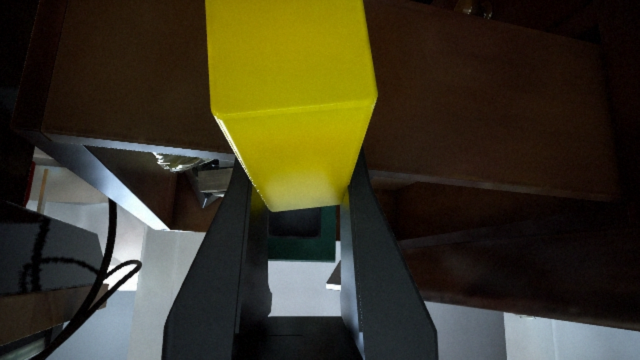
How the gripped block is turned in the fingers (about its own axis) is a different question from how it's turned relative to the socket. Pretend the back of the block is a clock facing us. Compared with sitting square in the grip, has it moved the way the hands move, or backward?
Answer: It has moved backward, 7°.
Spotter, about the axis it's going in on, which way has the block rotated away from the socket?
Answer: Counterclockwise
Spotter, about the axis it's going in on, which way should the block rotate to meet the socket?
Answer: Clockwise
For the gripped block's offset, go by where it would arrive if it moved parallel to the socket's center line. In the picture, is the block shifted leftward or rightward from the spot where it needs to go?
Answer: It's shifted rightward.
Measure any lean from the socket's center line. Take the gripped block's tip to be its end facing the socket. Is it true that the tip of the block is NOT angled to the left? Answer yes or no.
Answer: no
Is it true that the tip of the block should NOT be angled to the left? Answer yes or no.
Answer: yes
